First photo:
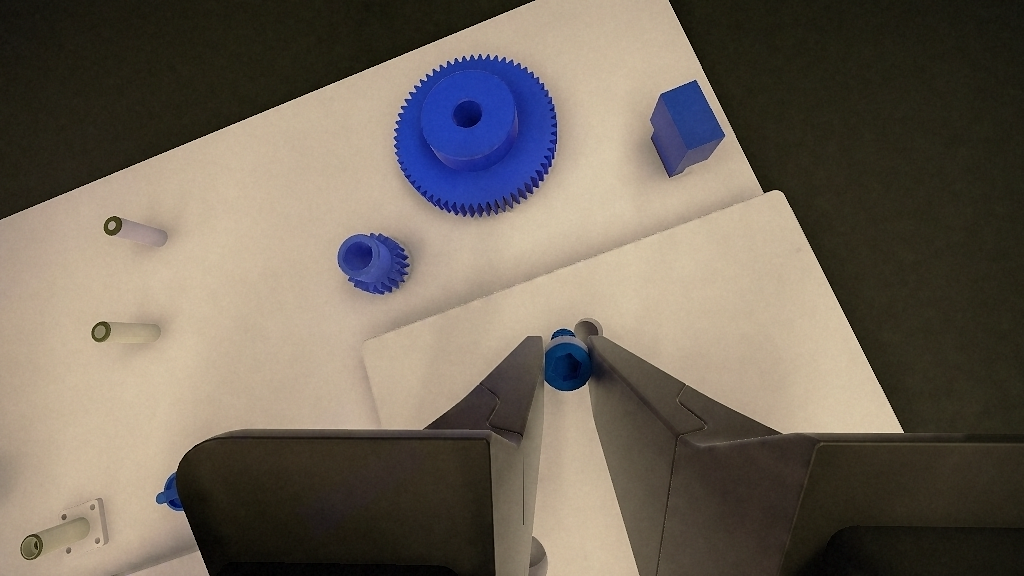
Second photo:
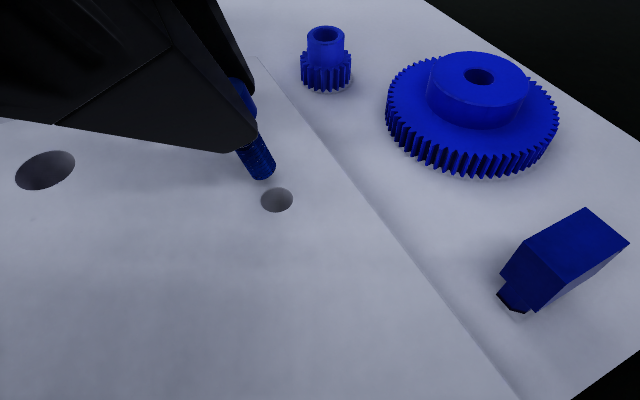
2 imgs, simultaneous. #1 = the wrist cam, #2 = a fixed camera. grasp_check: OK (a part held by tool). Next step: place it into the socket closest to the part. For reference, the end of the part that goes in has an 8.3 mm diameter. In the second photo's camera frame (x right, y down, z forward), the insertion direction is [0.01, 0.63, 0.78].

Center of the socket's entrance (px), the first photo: (588, 332)
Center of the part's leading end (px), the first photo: (563, 340)
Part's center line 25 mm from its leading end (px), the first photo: (566, 364)
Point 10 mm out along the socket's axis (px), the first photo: (590, 330)
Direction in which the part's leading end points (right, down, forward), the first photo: [0.09, -0.11, 0.99]
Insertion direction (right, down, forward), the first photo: [0.12, 0.14, 0.98]
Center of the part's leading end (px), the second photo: (263, 169)
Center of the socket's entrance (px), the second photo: (276, 199)
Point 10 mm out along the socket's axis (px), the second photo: (273, 175)
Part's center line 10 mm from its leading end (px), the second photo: (249, 146)
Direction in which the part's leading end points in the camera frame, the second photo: [0.26, 0.56, 0.79]
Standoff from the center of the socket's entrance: 4 mm
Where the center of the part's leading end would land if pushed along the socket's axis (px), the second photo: (265, 179)
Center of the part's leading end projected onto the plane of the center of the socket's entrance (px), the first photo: (563, 341)

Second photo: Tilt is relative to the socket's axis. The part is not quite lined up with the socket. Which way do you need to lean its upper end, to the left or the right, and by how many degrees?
To the right, 15°

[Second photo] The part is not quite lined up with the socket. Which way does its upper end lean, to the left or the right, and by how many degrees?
To the left, 15°

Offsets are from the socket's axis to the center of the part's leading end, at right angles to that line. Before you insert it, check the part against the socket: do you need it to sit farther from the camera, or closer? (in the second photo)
Closer

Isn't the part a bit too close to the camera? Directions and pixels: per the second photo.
No

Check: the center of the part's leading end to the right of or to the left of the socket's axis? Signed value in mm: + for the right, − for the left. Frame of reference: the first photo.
-8
